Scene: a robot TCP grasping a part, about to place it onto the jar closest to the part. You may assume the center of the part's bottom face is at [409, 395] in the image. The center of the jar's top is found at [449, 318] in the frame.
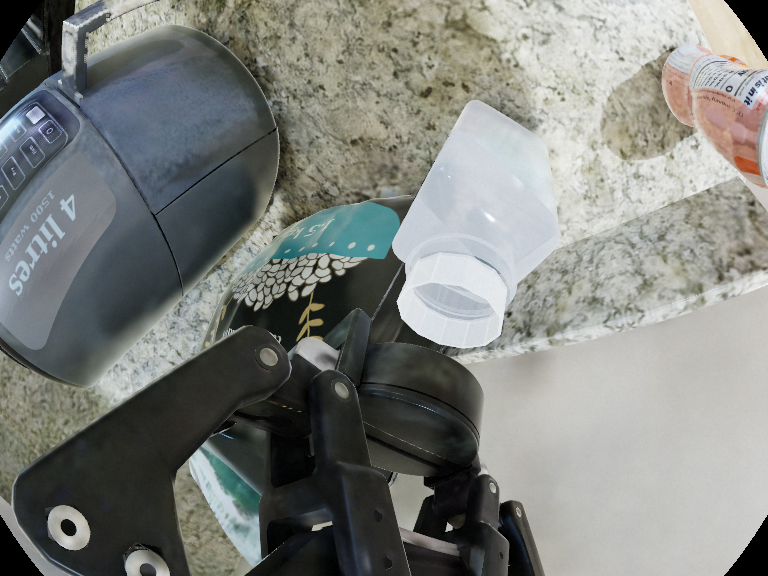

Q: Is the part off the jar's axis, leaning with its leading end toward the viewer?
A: no
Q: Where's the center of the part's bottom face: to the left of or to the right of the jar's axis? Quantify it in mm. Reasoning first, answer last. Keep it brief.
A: Leading end at [409, 395], jar at [449, 318]
Gap along the axis ≈ 38.8 mm
Pushed straight on, it lands at [438, 311]
Its miss has a component of 11.8 px to the left
Scale that way ≈ 2.35 px/mm
Offset = 11.8 / 2.35 = 5.0 mm
Answer: 5.0 mm left
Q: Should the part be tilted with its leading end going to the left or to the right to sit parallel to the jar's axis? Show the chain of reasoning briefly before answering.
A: Leading end at [409, 395]
20 mm back along its center line: [394, 443]
If it were straight, that would be at [390, 446]
The difference has a component of 3.4 px to the right
At about 3.06 px/mm, that's 3.4 / 3.06 = 1.1 mm
Its rear end leans asin(1.1 / 20) = 3° that way, so its leading end points to the left
Answer: right
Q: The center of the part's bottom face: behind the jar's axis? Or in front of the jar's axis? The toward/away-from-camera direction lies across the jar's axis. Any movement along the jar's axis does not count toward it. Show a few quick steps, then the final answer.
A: Leading end at [409, 395], jar at [449, 318]
Gap along the axis ≈ 38.8 mm
Pushed straight on, it lands at [438, 311]
Its miss has a component of 4.1 px toward the viewer
Scale that way ≈ 1.36 px/mm
Offset = 4.1 / 1.36 = 3.0 mm
Answer: in front
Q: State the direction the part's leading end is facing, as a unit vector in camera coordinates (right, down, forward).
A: [0.29, -0.55, 0.79]
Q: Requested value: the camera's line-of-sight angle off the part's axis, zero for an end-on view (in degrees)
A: 55
